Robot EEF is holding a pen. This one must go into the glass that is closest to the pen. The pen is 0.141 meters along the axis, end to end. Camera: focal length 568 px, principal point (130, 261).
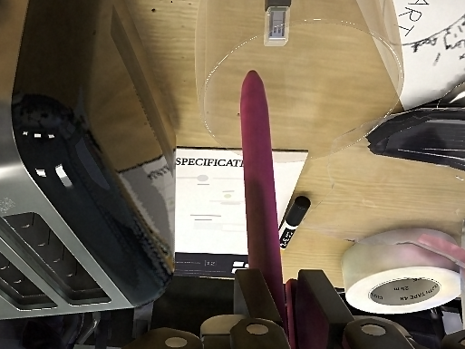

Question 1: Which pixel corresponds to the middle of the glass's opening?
(297, 102)
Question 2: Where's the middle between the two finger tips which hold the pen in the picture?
(276, 299)
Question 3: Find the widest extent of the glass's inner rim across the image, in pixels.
198 px
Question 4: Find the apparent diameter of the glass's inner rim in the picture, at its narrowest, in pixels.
131 px
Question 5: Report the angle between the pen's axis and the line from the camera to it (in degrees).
45°
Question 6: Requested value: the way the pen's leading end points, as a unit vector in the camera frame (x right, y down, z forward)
[0.04, -0.89, 0.45]
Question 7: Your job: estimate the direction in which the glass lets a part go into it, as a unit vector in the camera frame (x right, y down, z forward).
[0.06, -0.88, 0.47]
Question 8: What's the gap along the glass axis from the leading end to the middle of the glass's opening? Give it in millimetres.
0 mm
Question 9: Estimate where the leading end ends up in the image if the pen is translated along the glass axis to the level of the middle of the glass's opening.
(252, 70)
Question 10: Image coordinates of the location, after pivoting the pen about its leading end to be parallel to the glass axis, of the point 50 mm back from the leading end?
(258, 179)
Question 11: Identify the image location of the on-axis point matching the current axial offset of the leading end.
(297, 102)
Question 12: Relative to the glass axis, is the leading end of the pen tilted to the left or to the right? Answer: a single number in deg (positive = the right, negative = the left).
0
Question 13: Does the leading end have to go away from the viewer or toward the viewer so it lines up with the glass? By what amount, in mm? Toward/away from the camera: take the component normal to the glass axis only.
away, 20 mm
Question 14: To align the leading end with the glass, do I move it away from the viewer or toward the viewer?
away
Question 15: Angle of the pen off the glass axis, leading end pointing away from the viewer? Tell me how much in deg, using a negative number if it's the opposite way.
-2
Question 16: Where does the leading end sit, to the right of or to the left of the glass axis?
left
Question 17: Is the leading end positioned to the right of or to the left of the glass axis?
left
